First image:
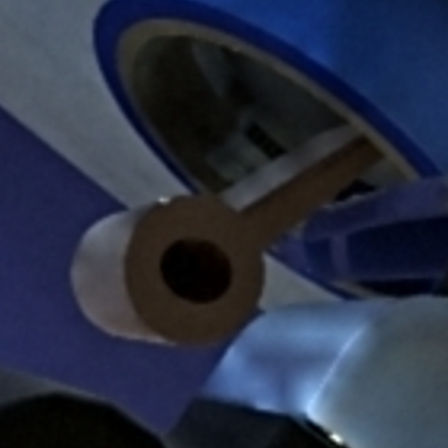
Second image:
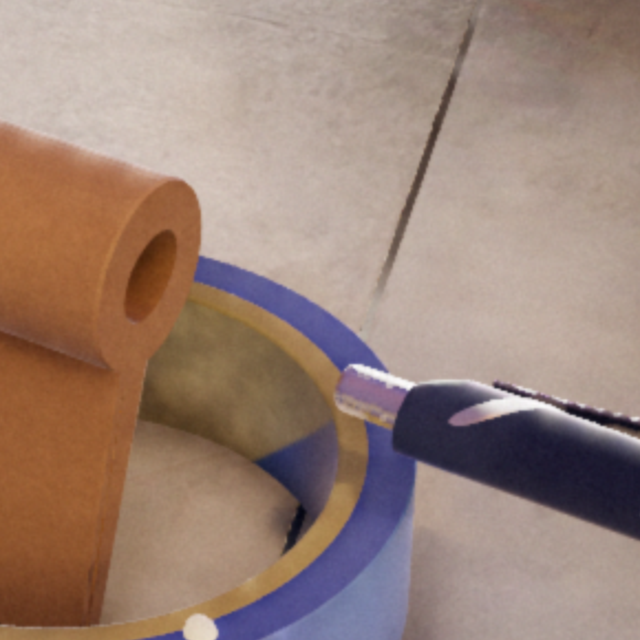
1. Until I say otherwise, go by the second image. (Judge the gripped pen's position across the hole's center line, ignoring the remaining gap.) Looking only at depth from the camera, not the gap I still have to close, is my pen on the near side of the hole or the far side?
It's on the far side.
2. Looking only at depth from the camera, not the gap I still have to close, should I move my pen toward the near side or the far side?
Toward the near side.
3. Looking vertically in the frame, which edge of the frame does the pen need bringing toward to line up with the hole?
The top edge
